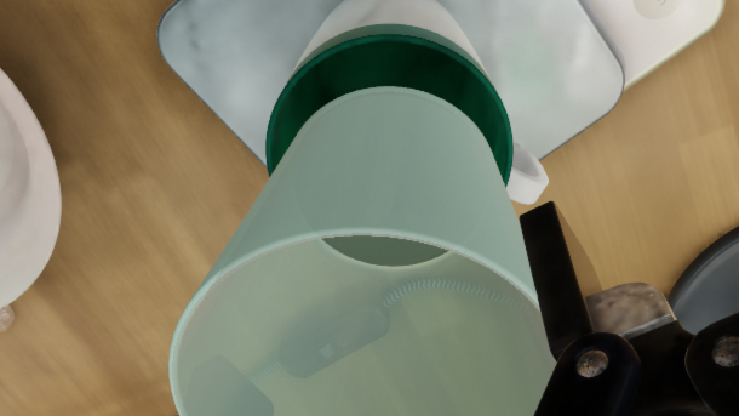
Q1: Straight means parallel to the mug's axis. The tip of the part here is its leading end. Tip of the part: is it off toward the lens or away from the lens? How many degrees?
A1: Toward the lens, 5°
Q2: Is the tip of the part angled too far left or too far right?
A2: Too far right
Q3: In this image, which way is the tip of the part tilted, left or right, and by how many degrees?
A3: Right, 3 degrees
